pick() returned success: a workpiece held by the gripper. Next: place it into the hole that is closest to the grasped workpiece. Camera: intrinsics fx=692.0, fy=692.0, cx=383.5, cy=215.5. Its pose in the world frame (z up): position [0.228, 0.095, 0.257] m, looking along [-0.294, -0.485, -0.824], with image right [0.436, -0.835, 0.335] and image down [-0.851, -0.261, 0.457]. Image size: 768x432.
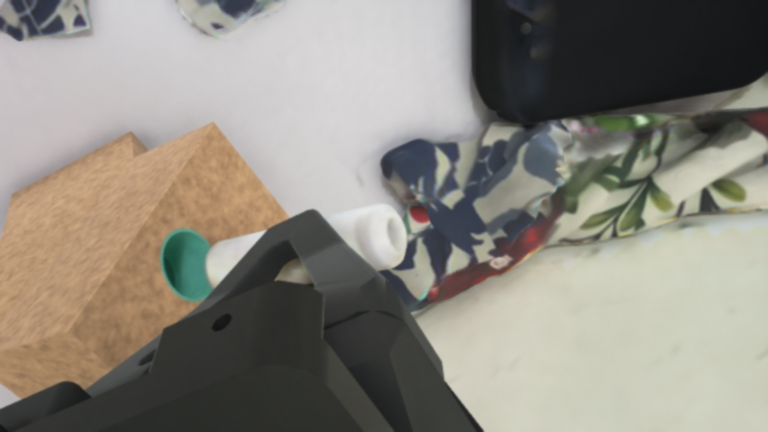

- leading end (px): x=220, y=270
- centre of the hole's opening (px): x=190, y=264
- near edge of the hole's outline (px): x=165, y=272
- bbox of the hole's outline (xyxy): [163, 231, 215, 298]
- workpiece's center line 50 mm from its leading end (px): x=368, y=239
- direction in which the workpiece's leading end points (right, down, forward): [-0.85, 0.19, 0.48]
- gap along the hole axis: 3 mm
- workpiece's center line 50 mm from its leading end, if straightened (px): x=365, y=225
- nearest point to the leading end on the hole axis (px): x=198, y=262
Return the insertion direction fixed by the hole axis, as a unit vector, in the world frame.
[-0.73, 0.40, -0.56]
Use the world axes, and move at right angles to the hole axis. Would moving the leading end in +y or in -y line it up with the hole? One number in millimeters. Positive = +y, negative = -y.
8
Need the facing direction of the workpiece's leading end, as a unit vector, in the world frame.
[-0.68, 0.43, -0.60]
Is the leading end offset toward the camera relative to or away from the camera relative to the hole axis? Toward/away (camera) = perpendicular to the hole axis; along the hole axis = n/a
away
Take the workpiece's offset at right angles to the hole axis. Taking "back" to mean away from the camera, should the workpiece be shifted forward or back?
forward
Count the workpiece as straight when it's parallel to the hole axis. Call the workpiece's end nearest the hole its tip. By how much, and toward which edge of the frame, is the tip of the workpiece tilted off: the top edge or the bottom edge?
4° toward the top edge
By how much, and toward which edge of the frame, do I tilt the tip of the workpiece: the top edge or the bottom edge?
4° toward the bottom edge
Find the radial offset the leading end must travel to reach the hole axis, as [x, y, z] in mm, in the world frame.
[2.3, 7.6, 2.5]
